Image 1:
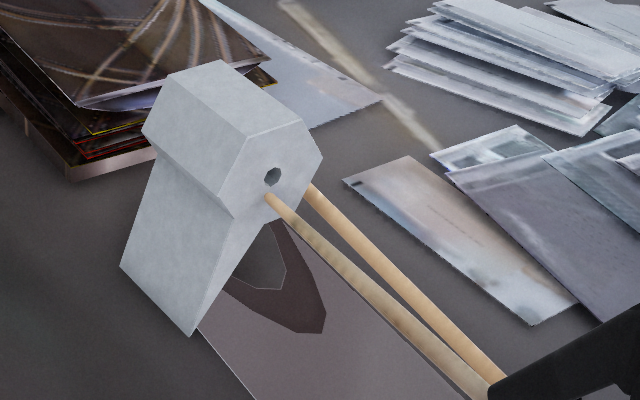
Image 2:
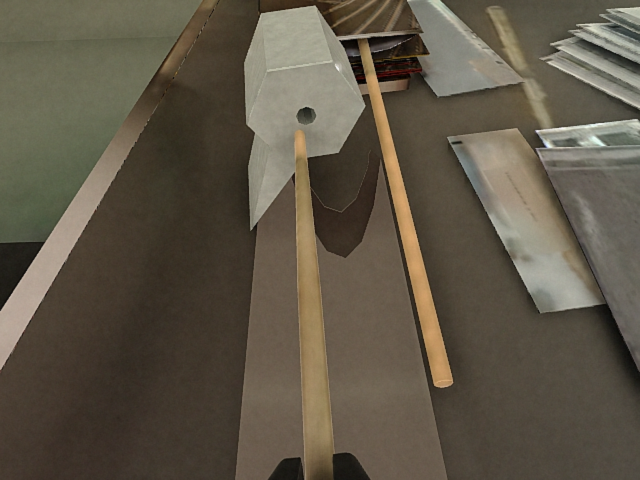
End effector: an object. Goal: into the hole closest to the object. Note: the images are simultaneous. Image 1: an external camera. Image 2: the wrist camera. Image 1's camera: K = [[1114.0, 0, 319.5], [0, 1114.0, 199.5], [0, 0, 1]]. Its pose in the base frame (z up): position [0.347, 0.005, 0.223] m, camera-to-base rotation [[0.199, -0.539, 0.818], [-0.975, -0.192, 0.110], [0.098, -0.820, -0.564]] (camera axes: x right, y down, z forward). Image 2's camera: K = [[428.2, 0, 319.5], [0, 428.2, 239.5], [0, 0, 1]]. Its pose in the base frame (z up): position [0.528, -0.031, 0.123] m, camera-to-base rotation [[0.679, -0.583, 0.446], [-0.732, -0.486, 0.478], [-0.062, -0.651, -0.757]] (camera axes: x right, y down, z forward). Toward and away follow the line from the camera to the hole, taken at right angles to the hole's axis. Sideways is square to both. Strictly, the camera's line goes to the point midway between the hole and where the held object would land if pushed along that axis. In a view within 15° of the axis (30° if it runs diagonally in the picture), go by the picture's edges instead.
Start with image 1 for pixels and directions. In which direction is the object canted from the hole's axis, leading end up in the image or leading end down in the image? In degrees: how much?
2.3 degrees up
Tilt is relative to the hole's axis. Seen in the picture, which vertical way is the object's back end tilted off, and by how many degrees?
Down, 2.3°
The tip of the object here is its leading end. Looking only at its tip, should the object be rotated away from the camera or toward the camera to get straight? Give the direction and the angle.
Toward the camera, 2.8°
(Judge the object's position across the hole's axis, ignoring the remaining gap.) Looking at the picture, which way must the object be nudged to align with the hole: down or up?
Up
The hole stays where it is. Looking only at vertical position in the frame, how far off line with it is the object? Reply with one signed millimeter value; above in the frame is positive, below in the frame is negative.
-5.1 mm
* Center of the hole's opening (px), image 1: (272, 176)
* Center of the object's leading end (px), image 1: (266, 195)
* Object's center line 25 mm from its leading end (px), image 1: (317, 242)
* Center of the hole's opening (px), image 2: (306, 116)
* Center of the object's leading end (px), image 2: (299, 132)
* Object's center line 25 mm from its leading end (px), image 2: (302, 184)
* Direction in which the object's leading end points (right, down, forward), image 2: [-0.07, -0.75, 0.66]
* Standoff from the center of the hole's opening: 1.5 mm
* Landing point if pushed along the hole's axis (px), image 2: (298, 129)
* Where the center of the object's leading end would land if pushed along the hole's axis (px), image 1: (263, 193)
